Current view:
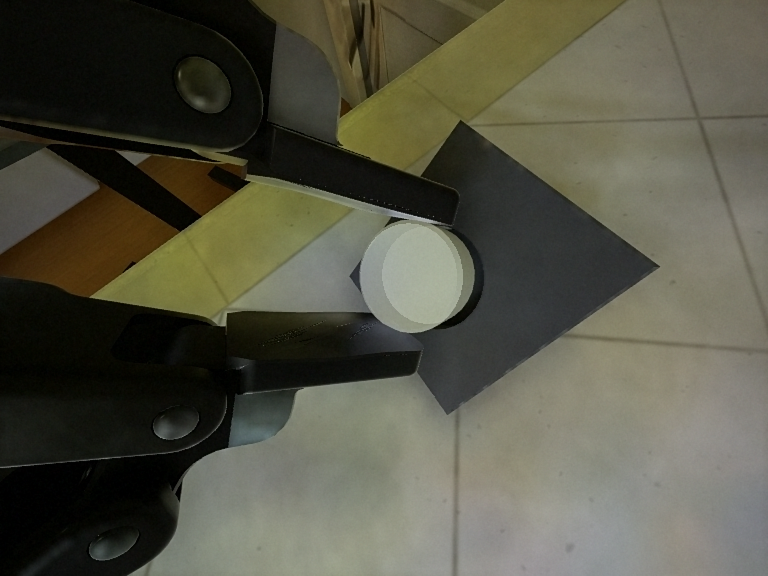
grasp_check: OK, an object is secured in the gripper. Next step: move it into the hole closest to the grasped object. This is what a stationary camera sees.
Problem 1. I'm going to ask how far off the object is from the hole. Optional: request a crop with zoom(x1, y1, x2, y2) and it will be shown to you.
zoom(320, 160, 550, 390)
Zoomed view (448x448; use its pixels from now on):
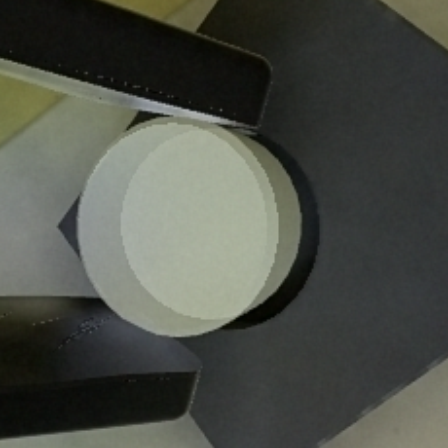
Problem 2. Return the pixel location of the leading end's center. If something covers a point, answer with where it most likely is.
[203, 225]
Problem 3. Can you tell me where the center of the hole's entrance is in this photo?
[218, 230]
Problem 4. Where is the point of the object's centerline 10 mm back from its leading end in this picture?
[174, 227]
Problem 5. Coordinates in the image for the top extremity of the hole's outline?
[217, 128]
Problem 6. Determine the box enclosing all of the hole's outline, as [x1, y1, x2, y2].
[138, 128, 319, 330]
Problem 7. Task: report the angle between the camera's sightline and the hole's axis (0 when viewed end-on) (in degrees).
28°
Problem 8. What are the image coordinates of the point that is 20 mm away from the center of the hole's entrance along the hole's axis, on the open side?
[138, 231]
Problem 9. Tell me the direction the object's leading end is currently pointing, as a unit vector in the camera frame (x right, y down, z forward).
[0.49, -0.07, 0.87]
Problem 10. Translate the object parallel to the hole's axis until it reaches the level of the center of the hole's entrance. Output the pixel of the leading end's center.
[220, 225]
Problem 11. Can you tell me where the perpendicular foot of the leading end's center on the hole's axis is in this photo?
[201, 230]
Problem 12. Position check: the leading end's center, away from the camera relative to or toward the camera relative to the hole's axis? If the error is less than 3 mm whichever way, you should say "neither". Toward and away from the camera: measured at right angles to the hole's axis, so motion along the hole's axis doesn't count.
neither
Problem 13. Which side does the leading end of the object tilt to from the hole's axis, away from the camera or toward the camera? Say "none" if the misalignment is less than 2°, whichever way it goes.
away
